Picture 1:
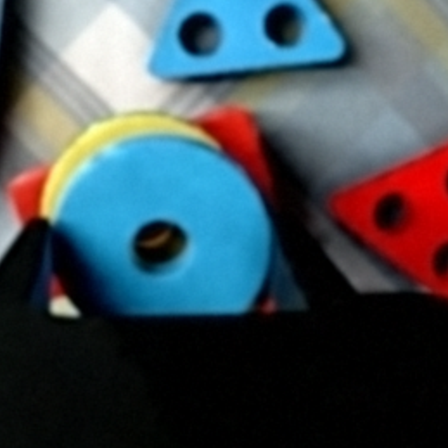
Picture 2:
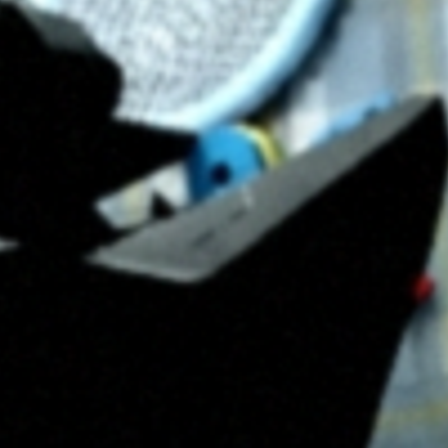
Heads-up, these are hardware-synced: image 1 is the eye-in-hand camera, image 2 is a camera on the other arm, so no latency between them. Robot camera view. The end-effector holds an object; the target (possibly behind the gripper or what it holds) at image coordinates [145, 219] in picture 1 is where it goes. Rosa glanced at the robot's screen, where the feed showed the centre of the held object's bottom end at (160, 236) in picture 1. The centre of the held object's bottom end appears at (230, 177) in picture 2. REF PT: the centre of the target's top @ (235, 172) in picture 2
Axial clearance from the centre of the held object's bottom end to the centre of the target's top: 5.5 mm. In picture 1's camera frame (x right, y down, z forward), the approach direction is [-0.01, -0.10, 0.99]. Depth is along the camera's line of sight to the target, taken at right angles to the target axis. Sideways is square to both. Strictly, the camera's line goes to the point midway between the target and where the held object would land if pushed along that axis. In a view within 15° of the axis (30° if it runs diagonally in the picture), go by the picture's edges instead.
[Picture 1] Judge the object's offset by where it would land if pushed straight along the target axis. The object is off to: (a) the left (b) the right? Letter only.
b

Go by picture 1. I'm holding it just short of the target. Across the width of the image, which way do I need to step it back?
To the left.

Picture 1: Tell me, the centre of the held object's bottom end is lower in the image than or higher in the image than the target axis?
lower

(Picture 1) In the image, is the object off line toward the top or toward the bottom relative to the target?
Toward the bottom

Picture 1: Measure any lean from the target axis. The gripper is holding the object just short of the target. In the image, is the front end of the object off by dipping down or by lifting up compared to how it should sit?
up

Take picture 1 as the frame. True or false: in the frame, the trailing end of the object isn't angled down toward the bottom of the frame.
False

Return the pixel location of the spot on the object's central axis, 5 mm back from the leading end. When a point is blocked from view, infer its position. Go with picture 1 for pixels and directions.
(161, 244)

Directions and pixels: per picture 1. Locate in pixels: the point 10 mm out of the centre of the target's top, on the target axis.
(145, 227)

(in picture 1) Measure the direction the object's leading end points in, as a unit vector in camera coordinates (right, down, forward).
[-0.01, -0.26, 0.97]

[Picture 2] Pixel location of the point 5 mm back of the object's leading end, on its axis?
(224, 175)

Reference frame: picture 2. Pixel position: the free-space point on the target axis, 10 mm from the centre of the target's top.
(225, 166)

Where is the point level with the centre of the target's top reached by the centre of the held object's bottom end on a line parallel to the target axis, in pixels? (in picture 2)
(236, 180)

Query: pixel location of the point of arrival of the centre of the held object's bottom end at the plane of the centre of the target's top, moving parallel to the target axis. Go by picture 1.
(159, 231)

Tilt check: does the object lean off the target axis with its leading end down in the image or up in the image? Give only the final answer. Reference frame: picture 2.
up
